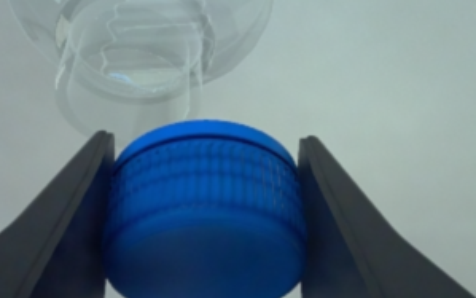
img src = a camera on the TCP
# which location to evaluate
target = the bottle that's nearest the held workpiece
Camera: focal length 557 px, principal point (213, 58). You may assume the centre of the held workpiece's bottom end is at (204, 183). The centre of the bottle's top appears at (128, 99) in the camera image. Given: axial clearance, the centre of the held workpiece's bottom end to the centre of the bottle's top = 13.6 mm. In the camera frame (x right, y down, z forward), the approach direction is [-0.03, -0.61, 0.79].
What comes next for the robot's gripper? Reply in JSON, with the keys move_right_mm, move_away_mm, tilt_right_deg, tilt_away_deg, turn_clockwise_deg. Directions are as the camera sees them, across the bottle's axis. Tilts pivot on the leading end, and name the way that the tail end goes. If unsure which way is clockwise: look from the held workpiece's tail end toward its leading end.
{"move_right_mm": -14.1, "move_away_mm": -6.3, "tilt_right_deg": 0, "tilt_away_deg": -3, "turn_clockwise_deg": 0}
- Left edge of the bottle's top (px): (53, 95)
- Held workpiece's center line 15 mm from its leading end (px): (205, 265)
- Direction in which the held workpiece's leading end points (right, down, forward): [-0.02, -0.65, 0.76]
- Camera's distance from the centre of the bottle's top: 10.2 cm
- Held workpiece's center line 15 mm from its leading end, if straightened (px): (206, 262)
